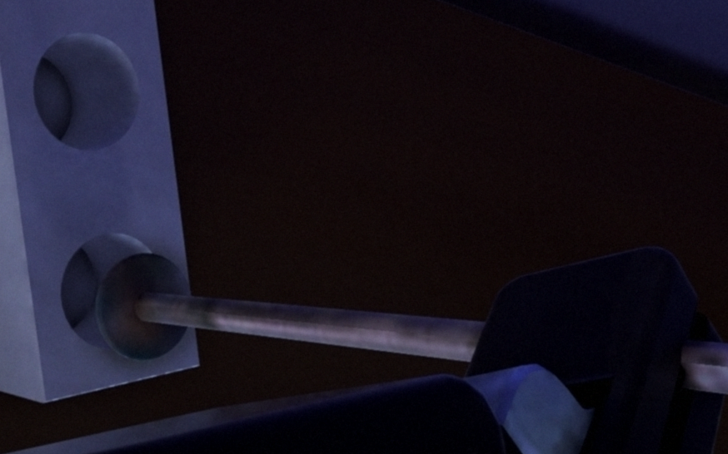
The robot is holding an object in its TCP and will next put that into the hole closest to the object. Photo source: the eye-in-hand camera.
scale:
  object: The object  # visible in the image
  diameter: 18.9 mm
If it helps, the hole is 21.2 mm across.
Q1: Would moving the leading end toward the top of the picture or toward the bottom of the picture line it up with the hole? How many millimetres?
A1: up, 2.2 mm

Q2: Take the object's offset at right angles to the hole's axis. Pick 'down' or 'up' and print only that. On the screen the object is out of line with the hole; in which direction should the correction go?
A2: up

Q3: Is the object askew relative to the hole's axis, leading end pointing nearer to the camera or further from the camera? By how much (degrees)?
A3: nearer, 1°

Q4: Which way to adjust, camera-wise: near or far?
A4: Near.

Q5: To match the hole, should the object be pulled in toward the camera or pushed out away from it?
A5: Pulled in

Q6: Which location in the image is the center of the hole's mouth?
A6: [113, 291]

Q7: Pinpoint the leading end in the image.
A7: [141, 306]

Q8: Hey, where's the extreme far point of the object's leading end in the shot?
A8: [186, 310]

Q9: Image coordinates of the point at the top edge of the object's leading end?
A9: [147, 252]

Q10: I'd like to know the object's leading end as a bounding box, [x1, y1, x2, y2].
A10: [94, 252, 187, 359]

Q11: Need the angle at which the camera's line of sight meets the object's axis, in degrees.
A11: 30°

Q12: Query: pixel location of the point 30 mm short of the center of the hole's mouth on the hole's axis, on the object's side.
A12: [199, 299]

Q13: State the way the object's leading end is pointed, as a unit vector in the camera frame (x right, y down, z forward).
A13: [-0.55, -0.01, 0.84]

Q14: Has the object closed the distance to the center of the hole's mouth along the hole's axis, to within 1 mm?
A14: no

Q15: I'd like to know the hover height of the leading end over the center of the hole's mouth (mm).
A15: 8.8 mm

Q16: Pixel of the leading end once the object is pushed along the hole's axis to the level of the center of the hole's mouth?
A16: [118, 303]
